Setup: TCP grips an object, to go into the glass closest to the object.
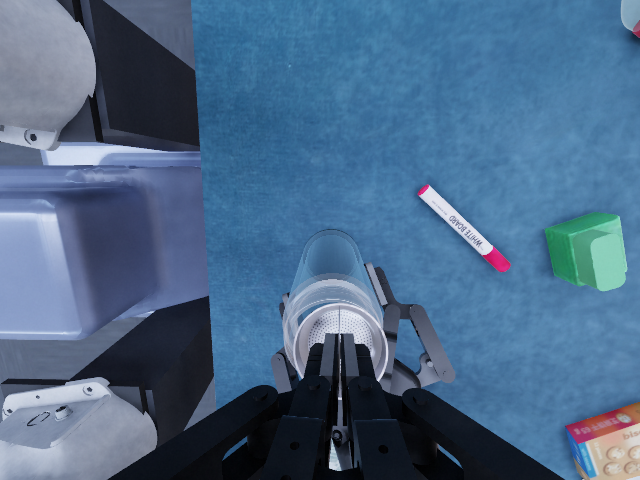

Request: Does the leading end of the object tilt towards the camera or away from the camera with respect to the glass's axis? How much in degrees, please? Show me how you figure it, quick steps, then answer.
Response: Leading end at x=339, y=342
30 mm back along its center line: x=340, y=362
If it were straight, that would be at x=342, y=378
The difference has a component of 15.1 px towards the camera
At about 1.81 px/mm, that's 15.1 / 1.81 = 8.3 mm
Its rear end leans asin(8.3 / 30) = 16° that way, so its leading end points away from the camera
So: 16° away
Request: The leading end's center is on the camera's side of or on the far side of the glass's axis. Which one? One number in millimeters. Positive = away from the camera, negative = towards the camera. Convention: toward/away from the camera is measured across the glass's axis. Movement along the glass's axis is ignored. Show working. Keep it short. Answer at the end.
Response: Leading end at x=339, y=342, glass at x=332, y=343
Gap along the axis ≈ 9.2 mm
Pushed straight in, it lands at x=339, y=334
Its miss has a component of 9.4 px towards the camera
Scale that way ≈ 1.45 px/mm
Offset = 9.4 / 1.45 = 6.5 mm
So: -6.5
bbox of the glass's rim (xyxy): [288, 302, 377, 381]
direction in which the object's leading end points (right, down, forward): [0.06, 0.05, 1.00]
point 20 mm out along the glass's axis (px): x=333, y=364
